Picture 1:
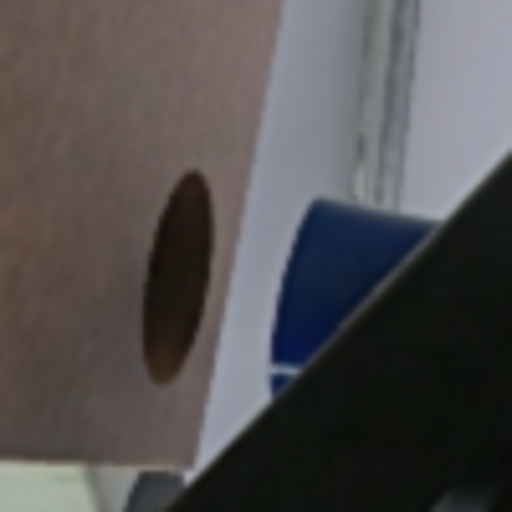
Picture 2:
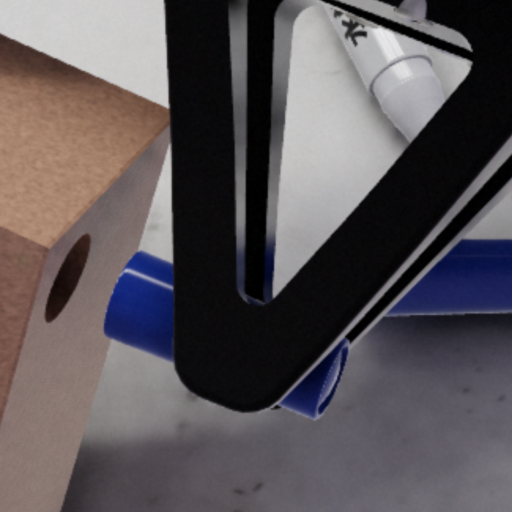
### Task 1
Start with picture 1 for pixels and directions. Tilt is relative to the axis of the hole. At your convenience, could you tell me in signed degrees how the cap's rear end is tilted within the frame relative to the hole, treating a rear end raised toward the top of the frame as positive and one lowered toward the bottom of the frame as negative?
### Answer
-2.7°
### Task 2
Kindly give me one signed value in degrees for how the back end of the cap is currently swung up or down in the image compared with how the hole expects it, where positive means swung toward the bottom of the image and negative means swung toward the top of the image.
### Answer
+2.7°
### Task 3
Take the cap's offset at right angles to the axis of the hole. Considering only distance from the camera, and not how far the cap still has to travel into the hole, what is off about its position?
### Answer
It is too close to the camera
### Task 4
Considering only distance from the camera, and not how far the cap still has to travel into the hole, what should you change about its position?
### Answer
Move it farther from the camera
